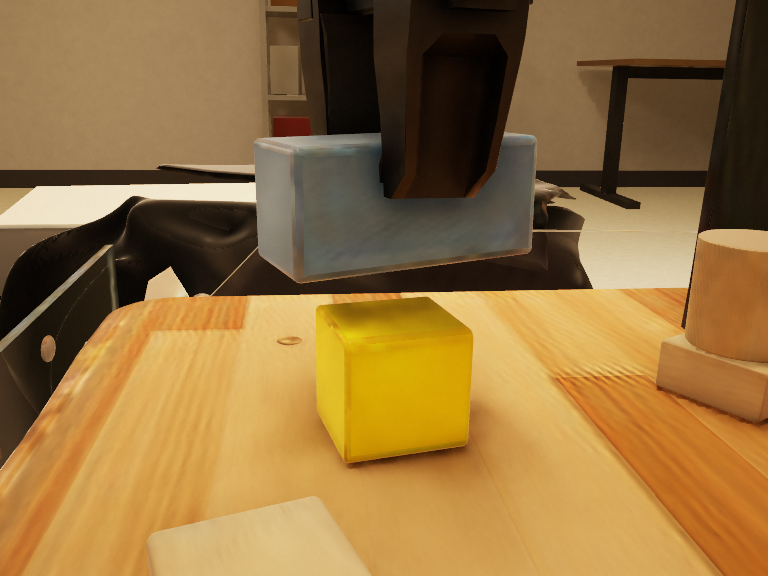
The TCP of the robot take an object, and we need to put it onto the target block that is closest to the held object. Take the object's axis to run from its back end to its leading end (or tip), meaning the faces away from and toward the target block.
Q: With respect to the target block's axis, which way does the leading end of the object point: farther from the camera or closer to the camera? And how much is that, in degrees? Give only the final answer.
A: 0°

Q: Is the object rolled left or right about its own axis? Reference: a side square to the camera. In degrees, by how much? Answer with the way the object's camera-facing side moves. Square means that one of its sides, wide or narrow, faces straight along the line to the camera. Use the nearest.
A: Right, 27°

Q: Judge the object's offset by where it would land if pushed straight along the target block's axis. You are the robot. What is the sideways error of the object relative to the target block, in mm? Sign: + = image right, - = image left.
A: +0.8 mm

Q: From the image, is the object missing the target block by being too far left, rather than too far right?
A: No

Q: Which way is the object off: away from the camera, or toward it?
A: away

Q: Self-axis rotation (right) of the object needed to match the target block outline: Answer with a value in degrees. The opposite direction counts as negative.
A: -8

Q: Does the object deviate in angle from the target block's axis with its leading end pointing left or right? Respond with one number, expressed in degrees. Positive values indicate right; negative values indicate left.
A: 1
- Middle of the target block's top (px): (391, 315)
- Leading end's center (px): (395, 255)
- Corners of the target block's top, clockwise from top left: (313, 302), (429, 293), (476, 330), (343, 342)
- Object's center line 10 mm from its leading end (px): (395, 214)
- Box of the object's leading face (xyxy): [256, 232, 534, 286]
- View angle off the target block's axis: 72°
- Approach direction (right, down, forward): [-0.02, 0.96, 0.28]
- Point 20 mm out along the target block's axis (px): (392, 232)
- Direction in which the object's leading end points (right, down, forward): [0.01, 0.96, 0.28]

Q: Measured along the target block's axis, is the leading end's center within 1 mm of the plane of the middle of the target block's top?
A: No
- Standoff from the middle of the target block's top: 12.6 mm
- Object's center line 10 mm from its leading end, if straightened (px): (396, 214)
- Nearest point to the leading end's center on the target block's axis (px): (392, 264)
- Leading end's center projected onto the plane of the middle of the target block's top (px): (394, 305)
